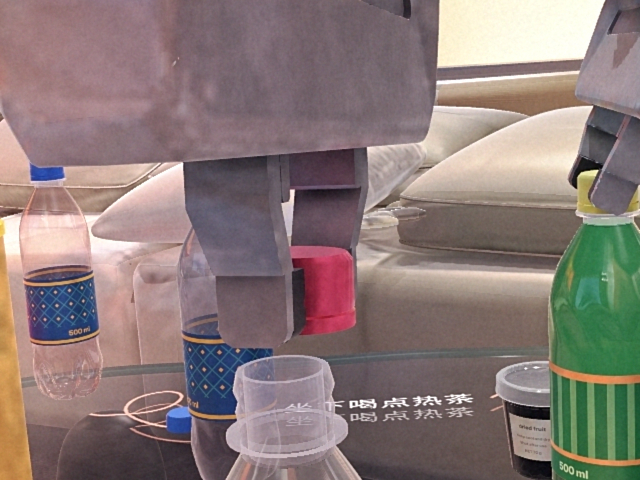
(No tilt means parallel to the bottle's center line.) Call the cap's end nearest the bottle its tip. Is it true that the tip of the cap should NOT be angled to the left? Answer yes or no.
yes
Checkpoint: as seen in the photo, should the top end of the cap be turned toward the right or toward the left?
left
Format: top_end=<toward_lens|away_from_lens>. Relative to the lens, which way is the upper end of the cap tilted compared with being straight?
top_end=away_from_lens
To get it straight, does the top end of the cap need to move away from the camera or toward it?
Toward
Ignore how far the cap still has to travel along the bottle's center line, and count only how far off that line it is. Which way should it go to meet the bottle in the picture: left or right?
Left
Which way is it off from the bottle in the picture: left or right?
Right
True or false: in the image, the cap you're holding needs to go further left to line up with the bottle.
True
